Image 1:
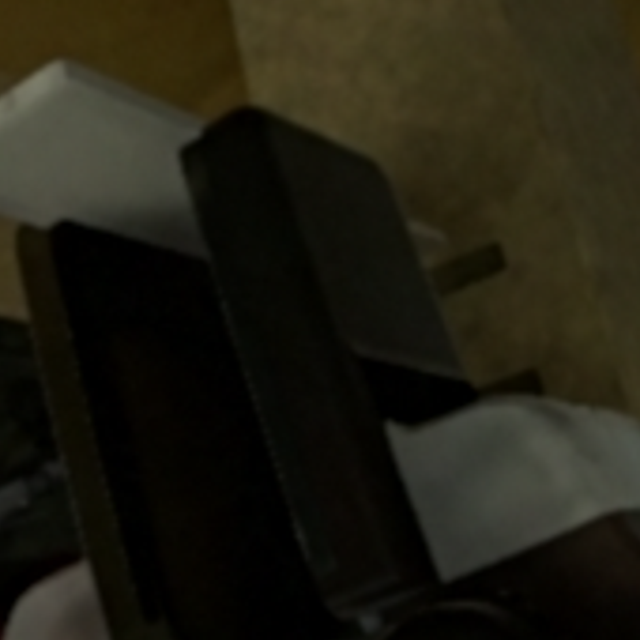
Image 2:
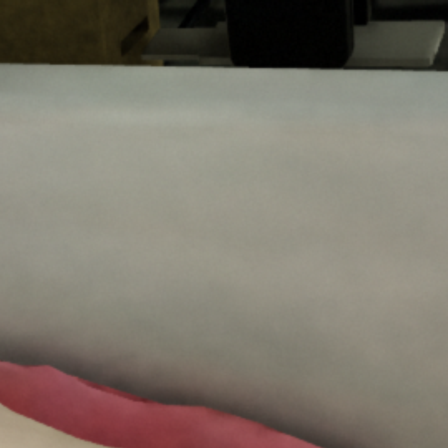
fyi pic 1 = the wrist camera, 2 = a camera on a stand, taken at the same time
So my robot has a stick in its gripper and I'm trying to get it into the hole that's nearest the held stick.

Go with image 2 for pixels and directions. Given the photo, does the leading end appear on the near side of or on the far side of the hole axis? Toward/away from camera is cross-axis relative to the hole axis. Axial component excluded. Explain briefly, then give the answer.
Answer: Image 2: leading end at (150,43), hole at (134,36)
Image 1: leading end at (396,267), hole at (429,285)
Let g be the gap along the axis, d the offset away from image 2's camera, and s the offset downward in image 2
s ≈ 1.5 mm
In image 2 it looks 3.0 mm out along the axis: 0.94 g + 0.35 d = 3.0
In image 1 it looks 3.6 mm out along the axis: 0.49 g + 0.83 d + 0.26 s = 3.6
Solving: g = 2.2 mm, d = 2.5 mm
Final answer: Far side
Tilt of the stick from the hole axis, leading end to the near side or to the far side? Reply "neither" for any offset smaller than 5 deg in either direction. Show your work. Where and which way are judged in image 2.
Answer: Leading end at (150,43)
50 mm back along its center line: (405,44)
If it were straight, that would be at (405,44)
The difference has a component of 0.1 px to the far side
At about 0.98 px/mm, that's 0.1 / 0.98 = 0.1 mm
Its rear end leans asin(0.1 / 50) = 0° that way
Final answer: neither
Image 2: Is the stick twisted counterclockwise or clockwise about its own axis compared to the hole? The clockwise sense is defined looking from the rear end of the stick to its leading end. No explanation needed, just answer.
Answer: Counterclockwise
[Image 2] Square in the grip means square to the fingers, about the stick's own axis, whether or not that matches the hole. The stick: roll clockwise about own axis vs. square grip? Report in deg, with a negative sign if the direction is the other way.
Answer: -1
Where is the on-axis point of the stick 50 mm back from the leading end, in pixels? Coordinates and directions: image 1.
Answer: (41,141)
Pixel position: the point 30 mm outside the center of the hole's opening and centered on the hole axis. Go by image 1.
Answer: (251,227)
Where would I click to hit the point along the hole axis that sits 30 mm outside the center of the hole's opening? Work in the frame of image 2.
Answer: (283,36)
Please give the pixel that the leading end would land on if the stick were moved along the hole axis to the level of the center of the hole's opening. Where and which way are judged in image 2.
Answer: (139,43)
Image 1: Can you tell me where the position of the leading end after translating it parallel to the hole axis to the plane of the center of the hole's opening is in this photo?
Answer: (408,271)
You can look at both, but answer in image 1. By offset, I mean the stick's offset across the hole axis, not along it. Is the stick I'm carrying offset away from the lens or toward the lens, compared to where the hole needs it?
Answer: It's offset away from the lens.
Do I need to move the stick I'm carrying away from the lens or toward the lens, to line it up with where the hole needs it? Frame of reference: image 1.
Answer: I need to move it toward the lens.
